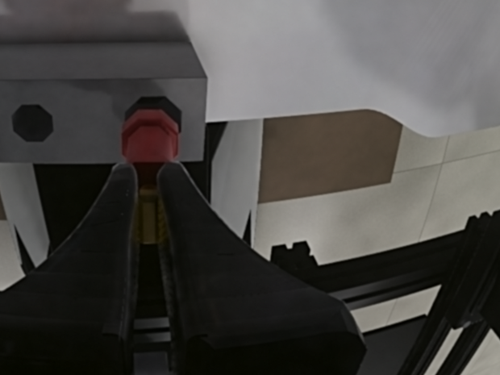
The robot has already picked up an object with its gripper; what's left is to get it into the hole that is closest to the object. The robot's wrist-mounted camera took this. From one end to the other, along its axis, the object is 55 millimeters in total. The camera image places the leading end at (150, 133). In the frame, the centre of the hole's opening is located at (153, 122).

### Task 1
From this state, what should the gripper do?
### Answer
Tilt the object's back end 3° right and 5° away from the camera, pivoting on its leading end. Move the object 1.7 mm right and 2.2 mm away from the camera. Then push it straight in.

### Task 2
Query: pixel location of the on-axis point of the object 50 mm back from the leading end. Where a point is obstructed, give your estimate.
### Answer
(149, 212)

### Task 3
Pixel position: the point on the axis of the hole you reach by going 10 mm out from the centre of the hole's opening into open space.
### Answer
(154, 135)

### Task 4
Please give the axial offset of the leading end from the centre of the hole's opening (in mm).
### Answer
12.6 mm

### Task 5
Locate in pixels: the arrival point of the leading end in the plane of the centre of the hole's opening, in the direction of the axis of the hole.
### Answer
(148, 117)
